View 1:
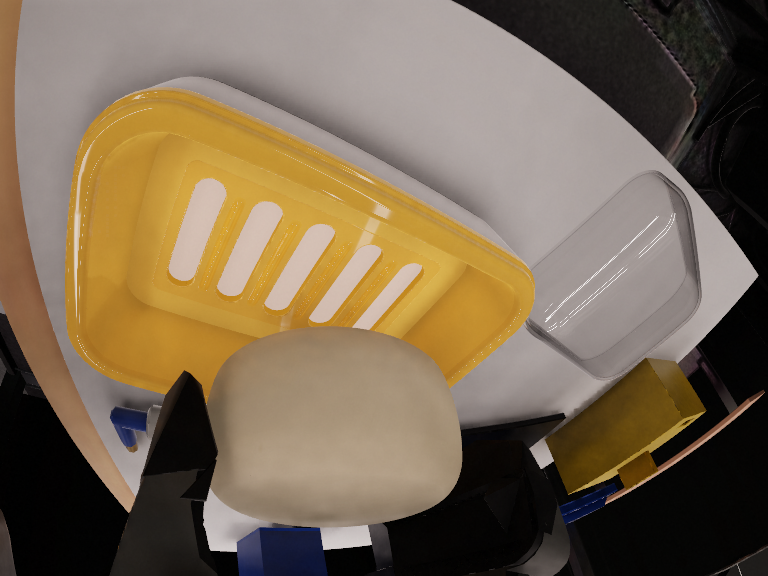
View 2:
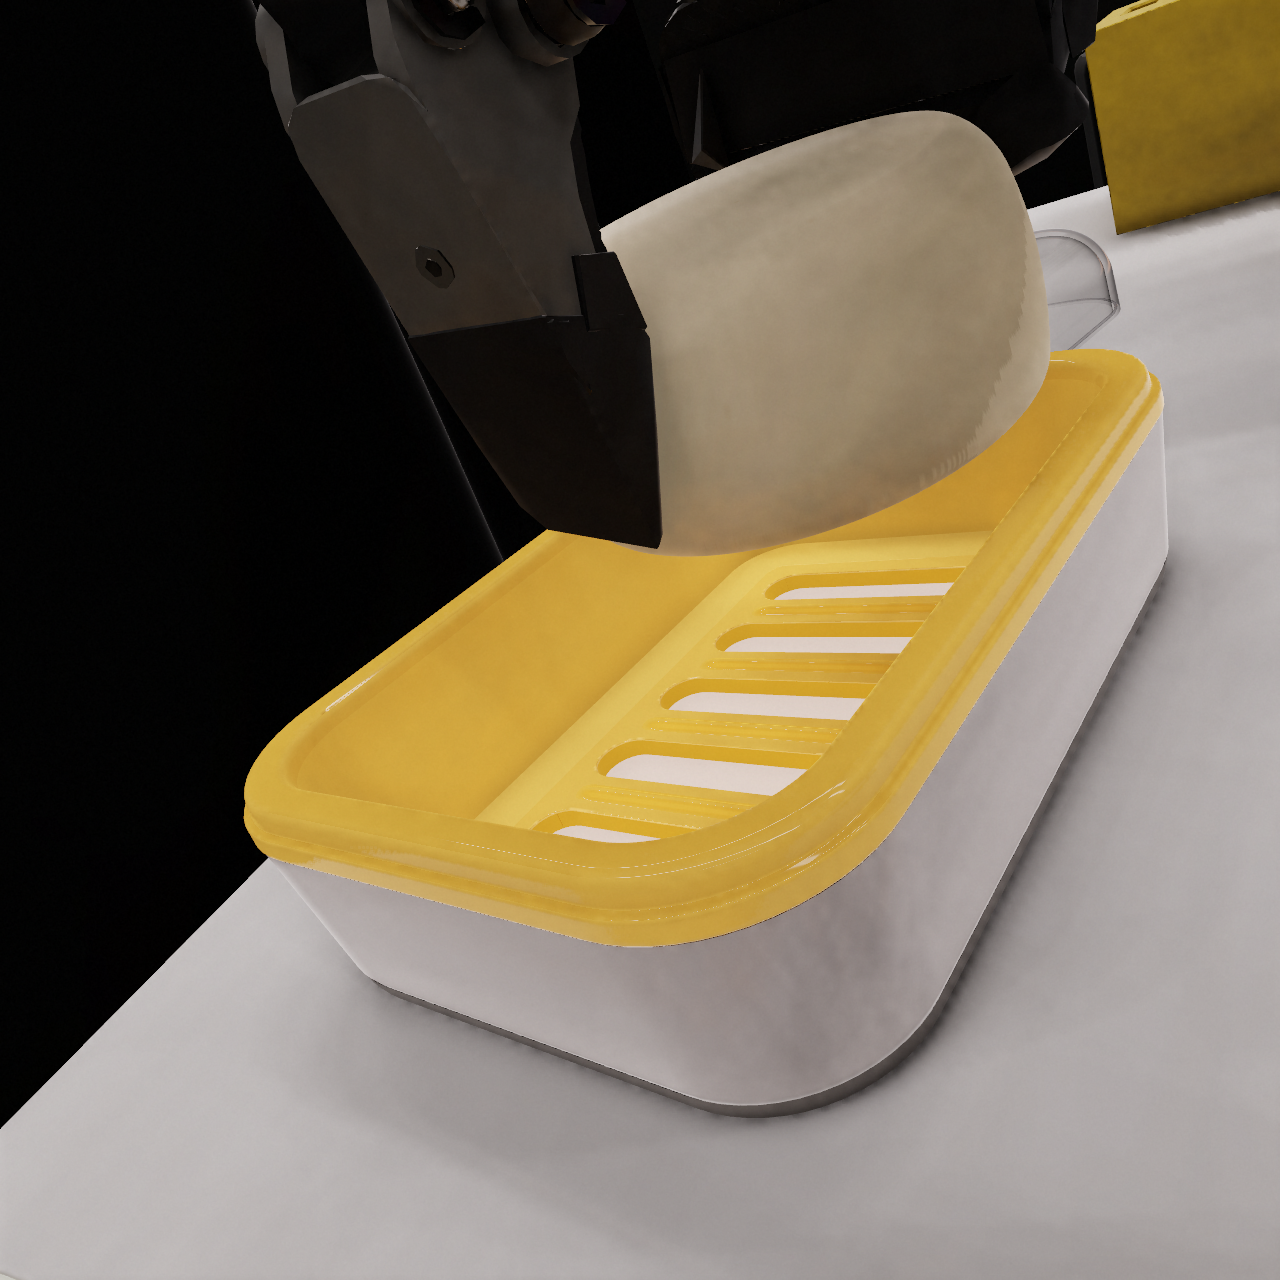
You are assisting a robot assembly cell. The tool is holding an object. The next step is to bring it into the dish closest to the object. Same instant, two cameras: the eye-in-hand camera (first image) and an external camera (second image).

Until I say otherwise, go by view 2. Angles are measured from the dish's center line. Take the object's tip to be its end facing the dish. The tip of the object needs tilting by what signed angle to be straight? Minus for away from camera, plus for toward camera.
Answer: +6°

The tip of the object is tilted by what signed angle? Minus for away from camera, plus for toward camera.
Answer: -6°

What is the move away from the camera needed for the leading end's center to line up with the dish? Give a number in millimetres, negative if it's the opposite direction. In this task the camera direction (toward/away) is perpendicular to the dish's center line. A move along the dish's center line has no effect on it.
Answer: -4.9

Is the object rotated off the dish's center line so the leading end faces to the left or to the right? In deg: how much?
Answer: Right, 2 deg

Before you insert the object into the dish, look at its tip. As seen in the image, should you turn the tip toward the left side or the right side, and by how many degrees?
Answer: The left side, 2 degrees

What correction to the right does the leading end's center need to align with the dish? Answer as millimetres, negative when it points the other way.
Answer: -16.7

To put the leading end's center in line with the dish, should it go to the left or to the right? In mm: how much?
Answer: Left, 16.7 mm
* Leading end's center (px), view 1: (330, 396)
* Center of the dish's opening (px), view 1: (299, 339)
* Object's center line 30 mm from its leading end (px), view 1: (333, 496)
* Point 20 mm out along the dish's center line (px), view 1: (304, 404)
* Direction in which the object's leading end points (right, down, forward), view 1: [-0.10, -0.67, 0.73]
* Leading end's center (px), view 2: (806, 436)
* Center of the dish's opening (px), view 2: (716, 544)
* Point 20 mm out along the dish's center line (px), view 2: (668, 412)
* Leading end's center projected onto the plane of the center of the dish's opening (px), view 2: (824, 494)
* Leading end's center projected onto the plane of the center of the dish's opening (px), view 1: (326, 370)

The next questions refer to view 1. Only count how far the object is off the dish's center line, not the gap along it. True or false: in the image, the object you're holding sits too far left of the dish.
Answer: False

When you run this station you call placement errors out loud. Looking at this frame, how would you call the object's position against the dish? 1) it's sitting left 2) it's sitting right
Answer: 2
